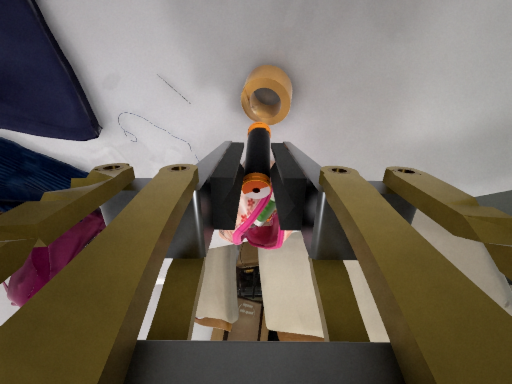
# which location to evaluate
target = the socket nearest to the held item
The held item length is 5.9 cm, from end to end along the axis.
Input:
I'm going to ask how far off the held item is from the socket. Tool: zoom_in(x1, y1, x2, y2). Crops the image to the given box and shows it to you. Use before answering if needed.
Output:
zoom_in(220, 50, 370, 200)
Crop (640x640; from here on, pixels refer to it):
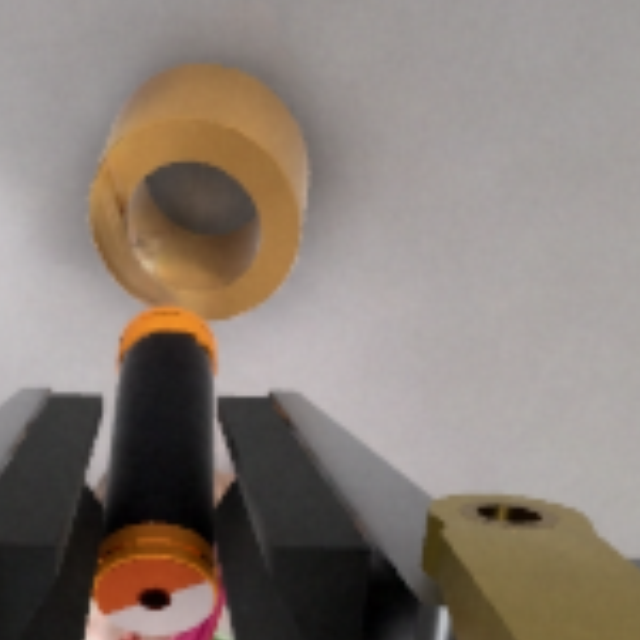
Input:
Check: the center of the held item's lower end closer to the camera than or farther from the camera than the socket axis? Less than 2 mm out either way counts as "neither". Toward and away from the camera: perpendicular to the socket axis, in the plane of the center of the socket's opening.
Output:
neither
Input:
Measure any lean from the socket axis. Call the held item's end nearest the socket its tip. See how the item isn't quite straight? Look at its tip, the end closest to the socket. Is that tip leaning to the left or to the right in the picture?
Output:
Left
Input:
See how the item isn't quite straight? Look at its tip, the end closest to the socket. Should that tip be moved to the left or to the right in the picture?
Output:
Right
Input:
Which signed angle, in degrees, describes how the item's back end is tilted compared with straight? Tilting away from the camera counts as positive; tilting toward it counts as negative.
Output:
-6°
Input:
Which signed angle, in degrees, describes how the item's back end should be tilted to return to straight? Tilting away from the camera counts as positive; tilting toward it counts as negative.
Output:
+6°
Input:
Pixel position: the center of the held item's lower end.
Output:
(167, 348)
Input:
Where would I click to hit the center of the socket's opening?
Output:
(193, 230)
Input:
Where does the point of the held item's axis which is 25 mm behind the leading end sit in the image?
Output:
(162, 439)
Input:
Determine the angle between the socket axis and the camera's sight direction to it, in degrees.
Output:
34
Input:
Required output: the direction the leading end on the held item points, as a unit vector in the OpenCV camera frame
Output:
[0.04, -0.78, 0.63]
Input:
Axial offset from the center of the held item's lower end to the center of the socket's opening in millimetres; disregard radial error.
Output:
36 mm
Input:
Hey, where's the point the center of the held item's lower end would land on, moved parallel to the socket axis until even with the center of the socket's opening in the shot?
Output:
(196, 231)
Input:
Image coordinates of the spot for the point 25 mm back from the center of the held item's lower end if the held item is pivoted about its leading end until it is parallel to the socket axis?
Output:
(143, 448)
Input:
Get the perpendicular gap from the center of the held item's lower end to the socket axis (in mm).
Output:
1
